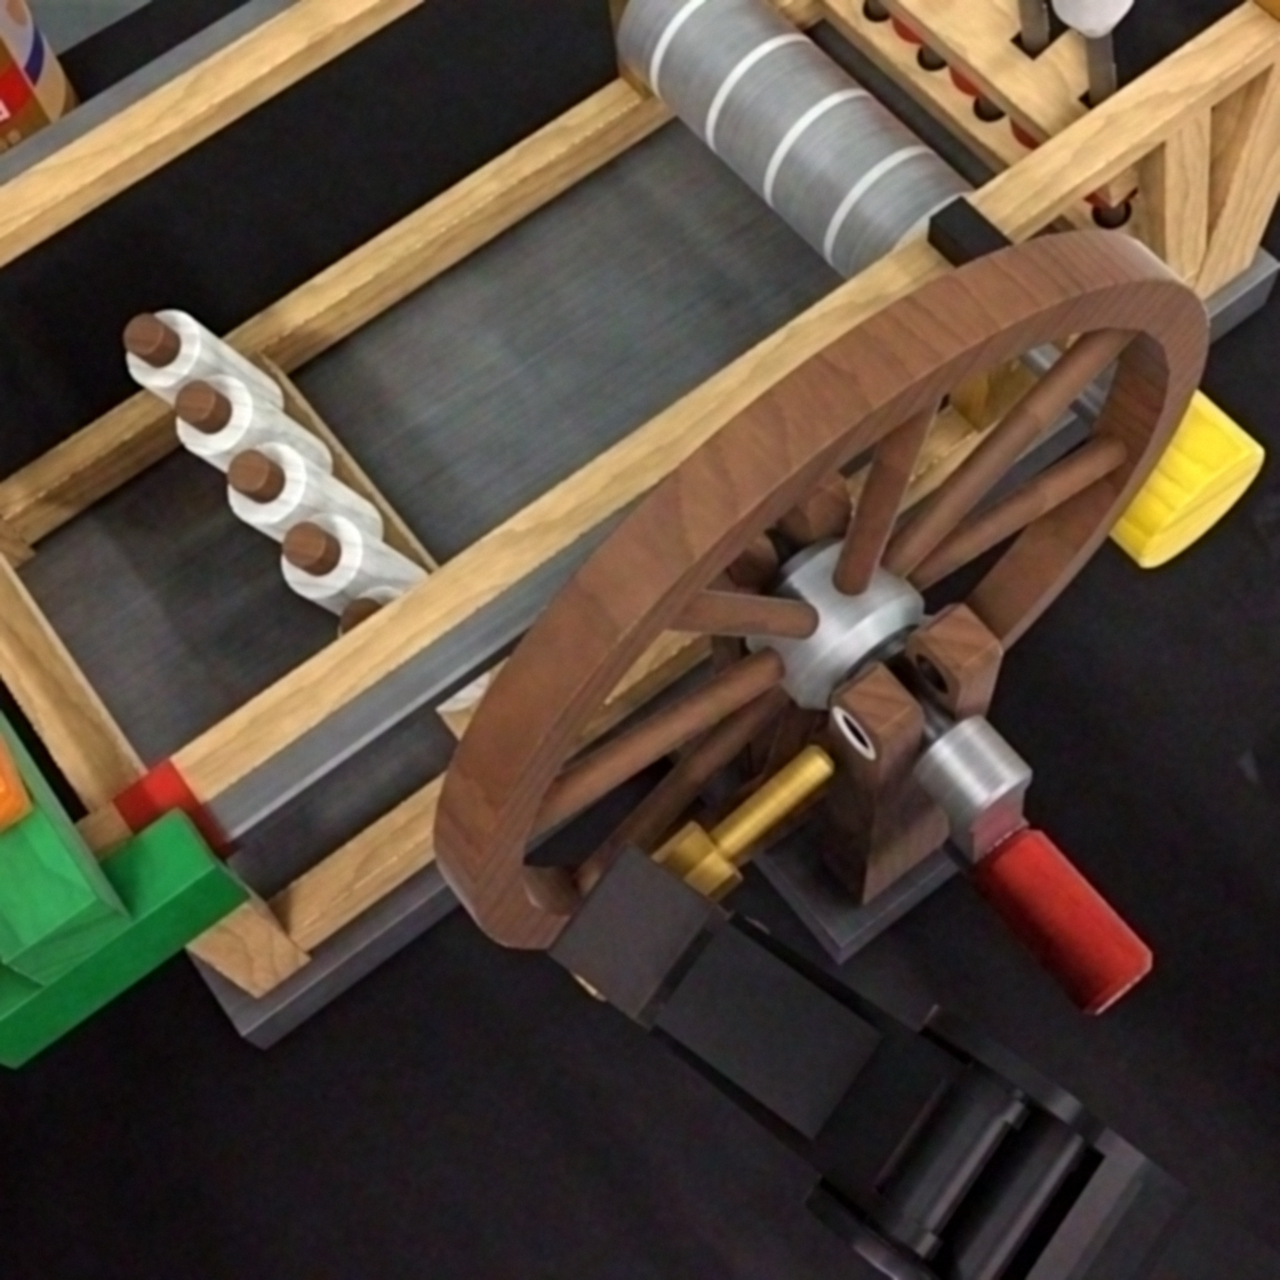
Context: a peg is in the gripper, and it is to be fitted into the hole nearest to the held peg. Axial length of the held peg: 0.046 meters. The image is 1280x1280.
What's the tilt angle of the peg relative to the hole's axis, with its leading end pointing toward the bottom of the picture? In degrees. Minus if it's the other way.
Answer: -4

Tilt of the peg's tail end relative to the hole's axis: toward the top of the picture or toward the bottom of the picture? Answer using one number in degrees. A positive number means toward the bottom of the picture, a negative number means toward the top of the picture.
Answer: 4

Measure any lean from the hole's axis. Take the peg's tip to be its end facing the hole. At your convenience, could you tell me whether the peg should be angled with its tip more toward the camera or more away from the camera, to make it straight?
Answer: Away

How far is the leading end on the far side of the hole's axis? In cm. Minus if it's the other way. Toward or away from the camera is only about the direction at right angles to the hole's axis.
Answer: 0.00

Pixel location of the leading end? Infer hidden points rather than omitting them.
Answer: (826, 755)

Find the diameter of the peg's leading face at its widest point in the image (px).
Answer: 36 px

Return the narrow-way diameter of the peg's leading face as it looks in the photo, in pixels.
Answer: 1 px

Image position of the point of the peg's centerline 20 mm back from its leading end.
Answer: (718, 849)

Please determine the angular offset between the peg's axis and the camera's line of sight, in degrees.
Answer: 88°

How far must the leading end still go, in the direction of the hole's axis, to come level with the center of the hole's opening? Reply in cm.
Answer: 0.51 cm

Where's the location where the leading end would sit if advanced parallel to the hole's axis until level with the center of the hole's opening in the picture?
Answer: (854, 732)
